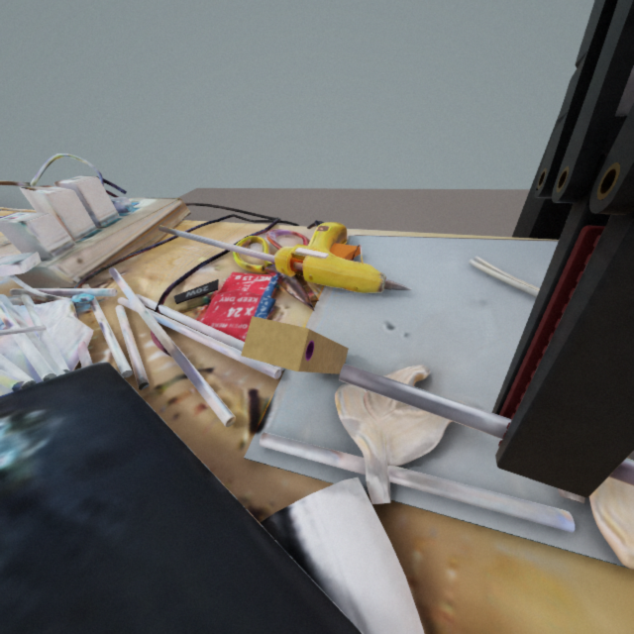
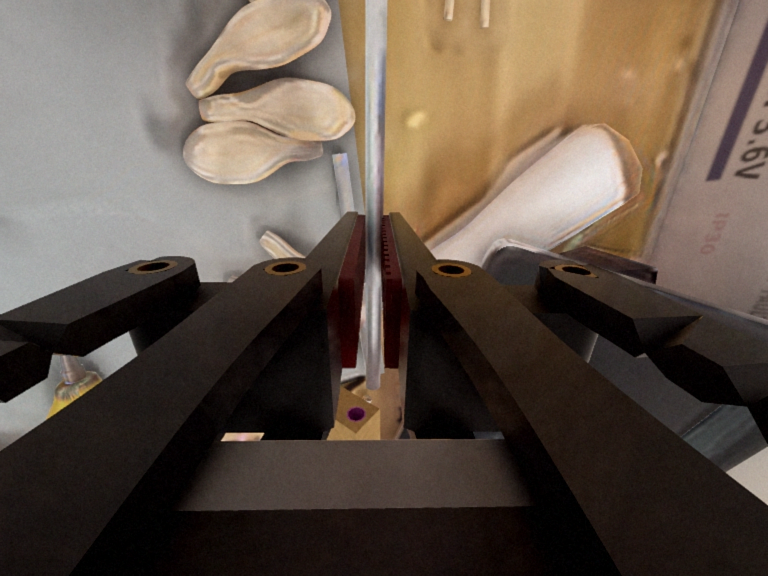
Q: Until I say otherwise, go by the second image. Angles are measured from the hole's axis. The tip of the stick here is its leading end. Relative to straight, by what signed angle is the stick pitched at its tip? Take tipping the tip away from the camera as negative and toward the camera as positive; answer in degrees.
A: +4.9°

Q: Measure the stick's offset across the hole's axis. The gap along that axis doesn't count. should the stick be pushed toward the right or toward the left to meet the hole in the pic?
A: toward the left
